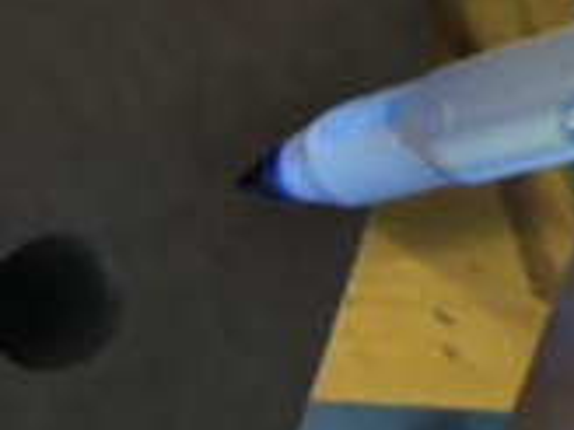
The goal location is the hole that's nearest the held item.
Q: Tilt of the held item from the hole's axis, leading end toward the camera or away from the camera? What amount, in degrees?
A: 1° away

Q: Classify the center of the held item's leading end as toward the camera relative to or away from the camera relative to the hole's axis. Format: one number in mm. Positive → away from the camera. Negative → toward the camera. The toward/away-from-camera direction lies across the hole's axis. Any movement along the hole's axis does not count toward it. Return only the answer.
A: +14.7

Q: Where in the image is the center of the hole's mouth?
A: [59, 301]

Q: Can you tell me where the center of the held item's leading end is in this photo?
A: [237, 186]

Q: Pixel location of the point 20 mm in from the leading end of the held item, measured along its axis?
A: [389, 144]

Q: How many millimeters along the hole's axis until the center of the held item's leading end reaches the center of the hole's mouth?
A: 3.9 mm

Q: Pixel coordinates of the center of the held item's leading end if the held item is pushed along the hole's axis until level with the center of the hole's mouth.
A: [209, 193]

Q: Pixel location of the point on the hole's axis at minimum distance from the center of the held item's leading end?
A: [88, 294]
